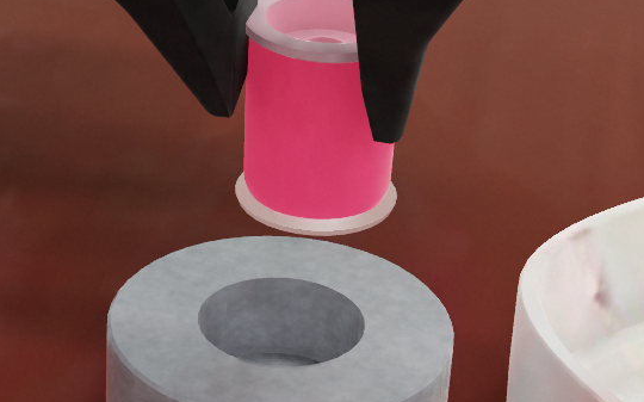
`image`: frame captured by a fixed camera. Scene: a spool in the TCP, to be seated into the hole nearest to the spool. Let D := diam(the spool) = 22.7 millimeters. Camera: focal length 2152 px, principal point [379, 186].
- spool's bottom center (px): [315, 196]
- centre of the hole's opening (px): [281, 320]
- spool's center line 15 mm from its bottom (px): [321, 101]
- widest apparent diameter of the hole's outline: 167 px
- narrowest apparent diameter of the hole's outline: 88 px
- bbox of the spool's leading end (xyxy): [235, 159, 396, 236]
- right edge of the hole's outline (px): [365, 325]
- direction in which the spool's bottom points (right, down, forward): [-0.07, 0.88, 0.47]
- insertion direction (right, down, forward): [-0.07, 0.88, 0.47]
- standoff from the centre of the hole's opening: 21.5 mm
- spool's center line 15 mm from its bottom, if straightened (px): [322, 101]
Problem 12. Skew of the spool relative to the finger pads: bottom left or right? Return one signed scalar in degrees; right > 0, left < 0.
0
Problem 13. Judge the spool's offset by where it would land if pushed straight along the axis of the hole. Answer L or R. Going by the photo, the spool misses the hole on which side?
R
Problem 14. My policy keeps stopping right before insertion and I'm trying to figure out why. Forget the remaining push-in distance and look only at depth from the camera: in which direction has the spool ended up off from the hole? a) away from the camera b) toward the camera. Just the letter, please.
b
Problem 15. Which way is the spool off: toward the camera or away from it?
Toward the camera, 1.1 mm.
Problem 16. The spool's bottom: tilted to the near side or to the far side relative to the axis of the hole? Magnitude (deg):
0 degrees
